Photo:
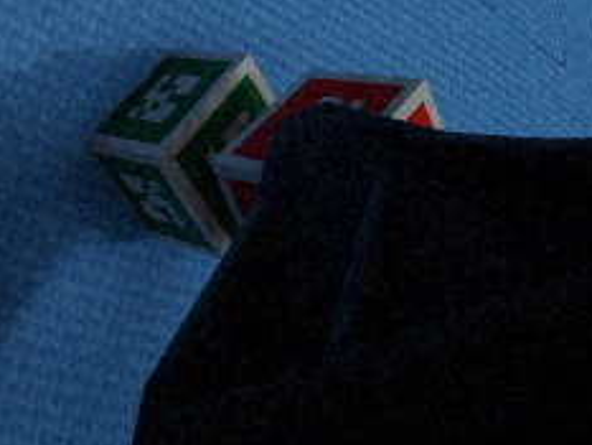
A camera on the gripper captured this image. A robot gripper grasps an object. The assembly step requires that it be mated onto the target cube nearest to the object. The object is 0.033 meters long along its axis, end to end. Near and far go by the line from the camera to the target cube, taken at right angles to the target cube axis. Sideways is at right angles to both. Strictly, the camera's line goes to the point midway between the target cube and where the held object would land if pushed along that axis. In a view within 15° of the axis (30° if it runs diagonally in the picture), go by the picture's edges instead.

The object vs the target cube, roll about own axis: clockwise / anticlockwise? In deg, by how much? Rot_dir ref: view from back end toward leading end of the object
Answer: 9 degrees clockwise
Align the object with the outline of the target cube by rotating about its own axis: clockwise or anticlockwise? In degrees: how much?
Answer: 9 degrees anticlockwise
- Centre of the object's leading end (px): (289, 176)
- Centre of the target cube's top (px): (240, 155)
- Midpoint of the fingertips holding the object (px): (342, 171)
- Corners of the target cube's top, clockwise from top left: (249, 52), (311, 153), (230, 264), (156, 157)
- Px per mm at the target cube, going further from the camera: 3.2
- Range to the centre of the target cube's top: 20.9 cm
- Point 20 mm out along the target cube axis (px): (300, 167)
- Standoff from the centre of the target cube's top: 18 mm
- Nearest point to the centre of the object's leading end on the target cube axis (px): (293, 165)
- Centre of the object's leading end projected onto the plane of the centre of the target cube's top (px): (236, 165)
